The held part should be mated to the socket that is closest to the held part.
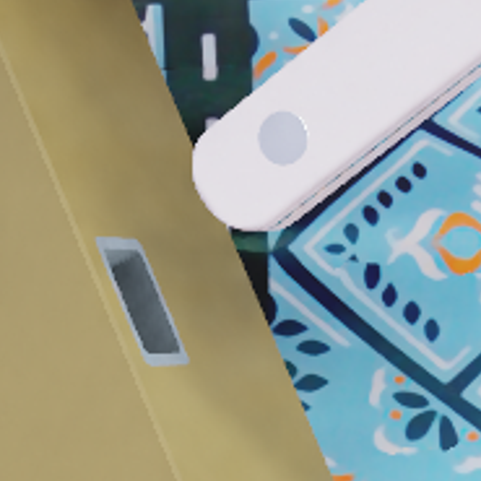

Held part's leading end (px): [217, 203]
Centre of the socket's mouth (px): [142, 301]
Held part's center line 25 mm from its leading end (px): [399, 57]
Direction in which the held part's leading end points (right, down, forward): [-0.75, 0.54, 0.37]
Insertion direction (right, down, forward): [-0.83, 0.40, 0.39]
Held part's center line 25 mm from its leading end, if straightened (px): [418, 92]
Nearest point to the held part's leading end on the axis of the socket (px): [248, 244]
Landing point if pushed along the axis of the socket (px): [111, 261]
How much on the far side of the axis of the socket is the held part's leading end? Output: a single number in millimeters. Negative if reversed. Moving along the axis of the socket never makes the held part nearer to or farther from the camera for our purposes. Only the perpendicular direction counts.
-2.0
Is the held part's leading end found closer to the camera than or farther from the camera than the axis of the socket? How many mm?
Closer, 2.0 mm
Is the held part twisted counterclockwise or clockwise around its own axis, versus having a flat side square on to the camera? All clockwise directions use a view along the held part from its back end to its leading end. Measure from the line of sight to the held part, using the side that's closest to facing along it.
Clockwise
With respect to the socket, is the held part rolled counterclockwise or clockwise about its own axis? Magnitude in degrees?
Counterclockwise, 3 deg
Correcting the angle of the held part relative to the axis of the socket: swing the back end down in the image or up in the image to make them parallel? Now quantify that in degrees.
Down, 9 deg
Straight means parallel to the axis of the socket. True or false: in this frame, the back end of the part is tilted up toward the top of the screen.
True
